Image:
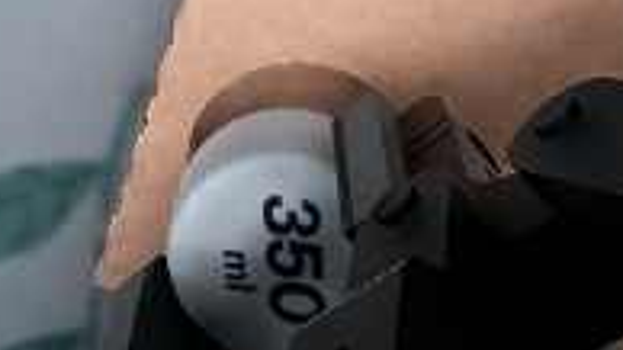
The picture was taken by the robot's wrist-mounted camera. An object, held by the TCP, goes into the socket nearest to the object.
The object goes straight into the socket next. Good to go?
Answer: Yes. It's lined up and straight, so guide it straight in.
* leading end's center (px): (289, 211)
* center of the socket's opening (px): (300, 168)
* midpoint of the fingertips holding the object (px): (297, 262)
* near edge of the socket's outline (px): (317, 63)
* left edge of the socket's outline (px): (187, 149)
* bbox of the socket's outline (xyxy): [187, 62, 415, 270]
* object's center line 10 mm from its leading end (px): (285, 247)
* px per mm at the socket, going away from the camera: 6.5
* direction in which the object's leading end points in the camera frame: [0.10, -0.30, 0.95]
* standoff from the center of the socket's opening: 12.9 mm
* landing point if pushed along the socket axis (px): (296, 169)
